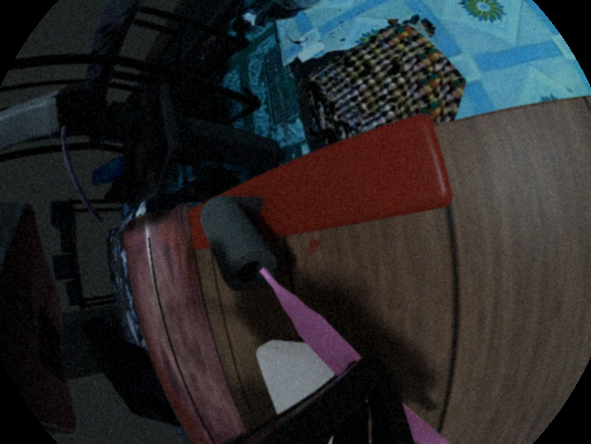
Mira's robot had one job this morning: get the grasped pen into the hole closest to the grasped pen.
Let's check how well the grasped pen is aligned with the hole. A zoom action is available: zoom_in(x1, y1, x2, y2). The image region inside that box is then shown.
zoom_in(190, 210, 310, 330)
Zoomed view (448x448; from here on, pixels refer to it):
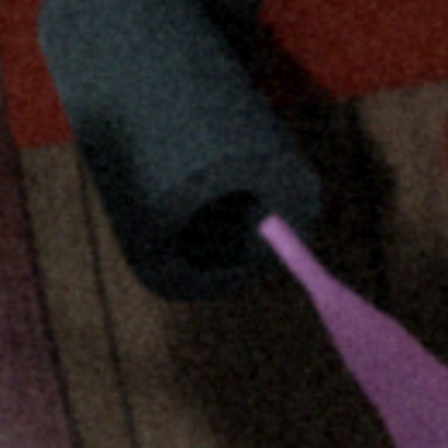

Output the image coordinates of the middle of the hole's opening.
(228, 232)

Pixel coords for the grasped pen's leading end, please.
(269, 223)

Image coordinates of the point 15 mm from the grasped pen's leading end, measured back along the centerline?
(354, 325)

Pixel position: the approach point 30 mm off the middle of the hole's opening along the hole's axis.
(355, 440)

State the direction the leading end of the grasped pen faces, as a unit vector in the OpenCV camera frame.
[-0.64, -0.63, 0.44]

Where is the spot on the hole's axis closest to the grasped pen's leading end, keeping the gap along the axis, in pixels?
(243, 258)

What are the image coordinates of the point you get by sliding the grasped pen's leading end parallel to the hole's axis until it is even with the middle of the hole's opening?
(253, 197)

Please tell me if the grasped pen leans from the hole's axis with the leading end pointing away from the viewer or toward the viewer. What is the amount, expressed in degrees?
13 degrees toward

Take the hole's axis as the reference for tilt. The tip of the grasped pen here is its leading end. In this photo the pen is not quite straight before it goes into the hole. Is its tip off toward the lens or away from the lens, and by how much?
Toward the lens, 13°

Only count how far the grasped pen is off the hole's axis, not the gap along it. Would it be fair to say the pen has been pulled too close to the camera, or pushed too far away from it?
pulled

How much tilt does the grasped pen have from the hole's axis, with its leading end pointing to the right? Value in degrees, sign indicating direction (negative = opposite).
-7
